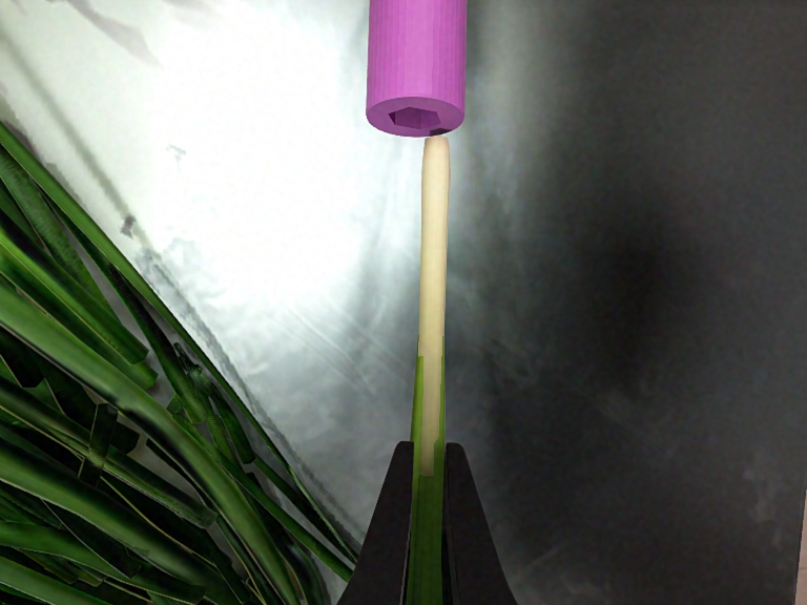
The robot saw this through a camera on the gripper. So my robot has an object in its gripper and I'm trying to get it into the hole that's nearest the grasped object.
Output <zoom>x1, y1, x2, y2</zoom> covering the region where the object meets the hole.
<zoom>340, 50, 530, 240</zoom>
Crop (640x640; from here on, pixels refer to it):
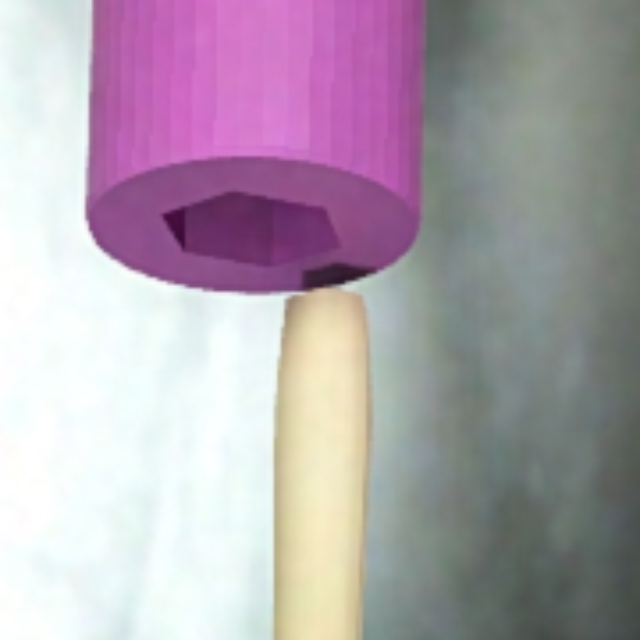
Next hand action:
Move the object 0.0051 m to the left and 0.0048 m nearer to the camera. Then slide it straight in.
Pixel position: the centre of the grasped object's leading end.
(327, 287)
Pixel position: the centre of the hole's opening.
(252, 231)
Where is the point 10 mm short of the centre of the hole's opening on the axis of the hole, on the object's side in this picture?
(248, 379)
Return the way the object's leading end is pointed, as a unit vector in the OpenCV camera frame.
[0.03, -1.00, 0.09]
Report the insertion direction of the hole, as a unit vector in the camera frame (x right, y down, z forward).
[0.03, -1.00, 0.09]
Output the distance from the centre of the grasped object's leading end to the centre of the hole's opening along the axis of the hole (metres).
0.0018 m
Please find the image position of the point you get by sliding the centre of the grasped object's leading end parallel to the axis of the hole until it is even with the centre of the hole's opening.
(328, 261)
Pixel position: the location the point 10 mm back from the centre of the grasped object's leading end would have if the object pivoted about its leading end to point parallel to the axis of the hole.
(324, 430)
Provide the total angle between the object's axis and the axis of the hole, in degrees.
0°
